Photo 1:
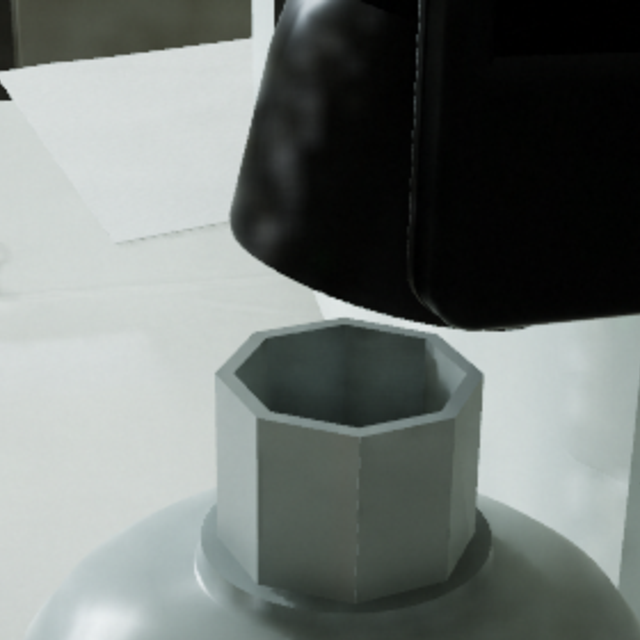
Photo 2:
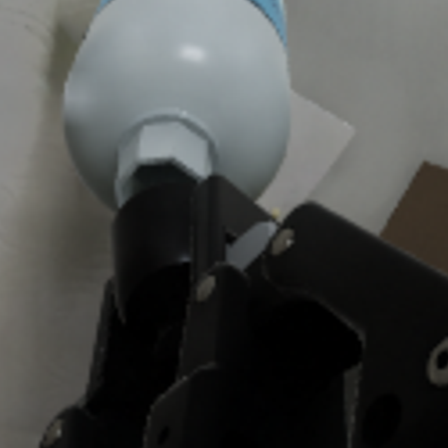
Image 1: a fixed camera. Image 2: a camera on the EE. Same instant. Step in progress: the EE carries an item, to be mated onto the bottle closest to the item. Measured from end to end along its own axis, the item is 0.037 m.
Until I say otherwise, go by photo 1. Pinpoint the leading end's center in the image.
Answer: (389, 272)
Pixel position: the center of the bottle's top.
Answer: (351, 373)
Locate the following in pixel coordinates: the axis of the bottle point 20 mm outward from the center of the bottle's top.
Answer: (356, 150)
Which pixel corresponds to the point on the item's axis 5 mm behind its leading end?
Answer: (404, 216)
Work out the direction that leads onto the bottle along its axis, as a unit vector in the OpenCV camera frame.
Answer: [-0.10, 0.87, 0.49]
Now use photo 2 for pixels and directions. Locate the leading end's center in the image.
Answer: (170, 228)
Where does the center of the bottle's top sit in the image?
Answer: (161, 198)
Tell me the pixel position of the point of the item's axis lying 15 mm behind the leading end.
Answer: (180, 280)
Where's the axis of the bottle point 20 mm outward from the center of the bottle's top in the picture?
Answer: (151, 252)
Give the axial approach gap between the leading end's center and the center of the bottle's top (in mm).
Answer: 8.7 mm
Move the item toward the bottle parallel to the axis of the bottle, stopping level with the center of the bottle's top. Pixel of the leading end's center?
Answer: (174, 205)
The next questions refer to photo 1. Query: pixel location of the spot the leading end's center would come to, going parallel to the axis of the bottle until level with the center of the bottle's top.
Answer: (386, 365)
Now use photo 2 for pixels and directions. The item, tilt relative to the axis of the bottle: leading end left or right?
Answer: Left
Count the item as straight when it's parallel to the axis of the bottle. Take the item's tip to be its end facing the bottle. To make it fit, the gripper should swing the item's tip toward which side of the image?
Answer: Right
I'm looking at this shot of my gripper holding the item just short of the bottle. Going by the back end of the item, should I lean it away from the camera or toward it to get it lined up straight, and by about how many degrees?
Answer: Toward the camera, 6°
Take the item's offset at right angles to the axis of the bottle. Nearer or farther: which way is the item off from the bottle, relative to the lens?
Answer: Farther
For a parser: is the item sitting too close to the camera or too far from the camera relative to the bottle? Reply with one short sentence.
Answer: It is too far from the camera.
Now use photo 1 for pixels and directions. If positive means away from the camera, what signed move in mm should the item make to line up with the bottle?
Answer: -1.9 mm
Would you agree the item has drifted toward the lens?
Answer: No
